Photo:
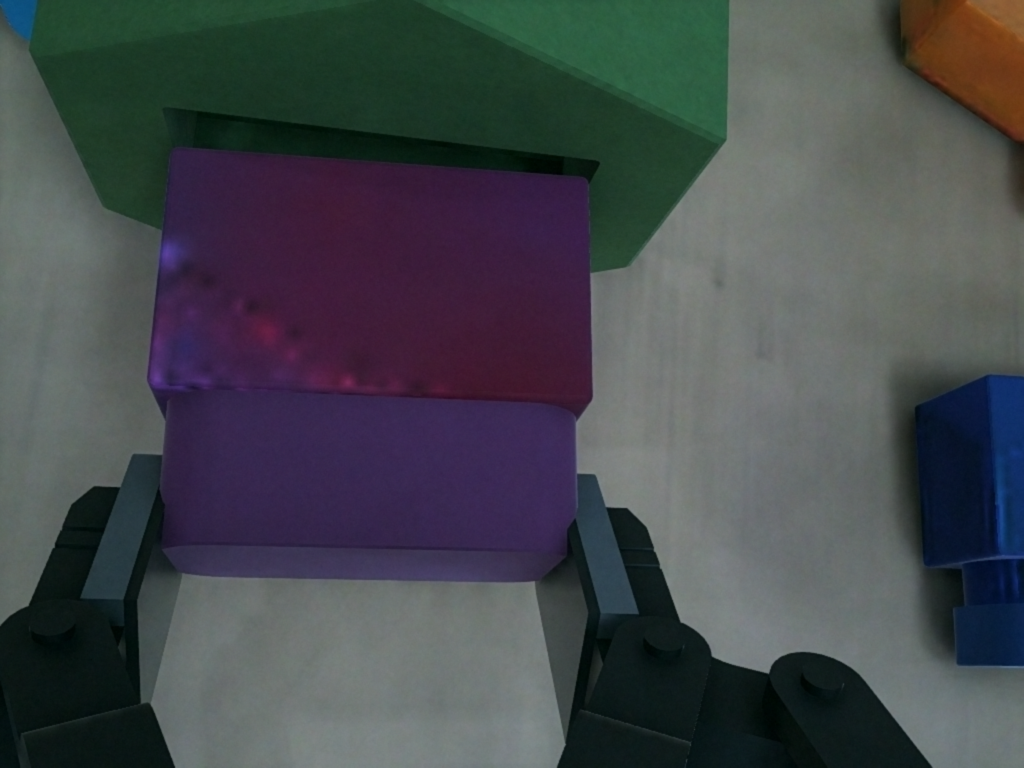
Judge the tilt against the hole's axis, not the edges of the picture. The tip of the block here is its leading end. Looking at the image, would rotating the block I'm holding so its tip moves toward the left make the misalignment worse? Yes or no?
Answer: Yes
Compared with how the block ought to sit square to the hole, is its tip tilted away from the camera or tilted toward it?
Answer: Away from the camera
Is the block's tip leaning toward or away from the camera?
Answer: It's leaning away from the camera.
